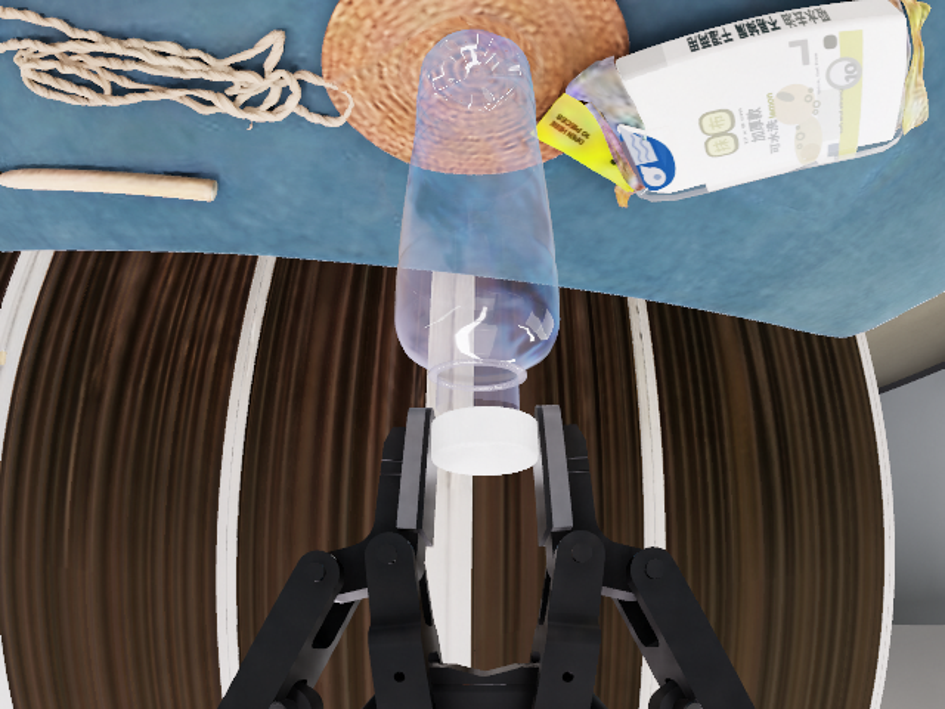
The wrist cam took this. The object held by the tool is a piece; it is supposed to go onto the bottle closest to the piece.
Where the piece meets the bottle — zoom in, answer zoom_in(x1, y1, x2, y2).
zoom_in(360, 290, 580, 510)
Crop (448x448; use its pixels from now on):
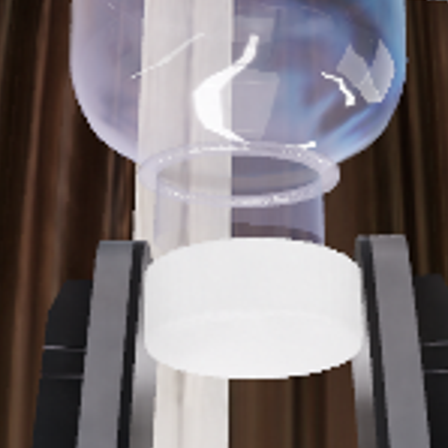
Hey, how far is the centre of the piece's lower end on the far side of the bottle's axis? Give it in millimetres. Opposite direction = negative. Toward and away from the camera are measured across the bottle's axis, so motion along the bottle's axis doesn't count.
-2.4
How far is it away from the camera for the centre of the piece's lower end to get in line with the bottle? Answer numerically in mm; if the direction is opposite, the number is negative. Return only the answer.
2.4
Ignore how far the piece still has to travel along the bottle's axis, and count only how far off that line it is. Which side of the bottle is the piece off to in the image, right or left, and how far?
Right, 2.1 mm
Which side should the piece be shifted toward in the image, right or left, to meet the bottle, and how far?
Left, 2.1 mm
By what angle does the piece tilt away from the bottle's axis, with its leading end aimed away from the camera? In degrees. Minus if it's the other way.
11
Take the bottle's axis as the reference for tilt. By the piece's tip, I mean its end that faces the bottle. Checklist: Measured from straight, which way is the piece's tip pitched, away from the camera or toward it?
The tip is pitched 11° away from the camera.
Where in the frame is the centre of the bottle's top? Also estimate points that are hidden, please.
(238, 181)
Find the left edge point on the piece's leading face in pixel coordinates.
(144, 280)
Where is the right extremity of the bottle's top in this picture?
(340, 181)
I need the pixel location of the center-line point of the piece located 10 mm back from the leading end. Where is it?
(253, 345)
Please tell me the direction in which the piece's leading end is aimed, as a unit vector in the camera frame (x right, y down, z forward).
[0.00, -0.86, 0.51]
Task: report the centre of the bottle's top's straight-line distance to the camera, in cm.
13.6 cm
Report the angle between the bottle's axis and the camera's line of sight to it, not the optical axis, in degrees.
73°
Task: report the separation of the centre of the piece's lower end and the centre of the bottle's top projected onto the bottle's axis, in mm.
15.7 mm
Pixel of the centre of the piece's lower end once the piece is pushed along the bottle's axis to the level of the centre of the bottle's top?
(252, 177)
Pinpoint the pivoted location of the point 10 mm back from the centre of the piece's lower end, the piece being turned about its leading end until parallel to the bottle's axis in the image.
(253, 348)
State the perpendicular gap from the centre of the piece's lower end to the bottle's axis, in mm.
3.1 mm
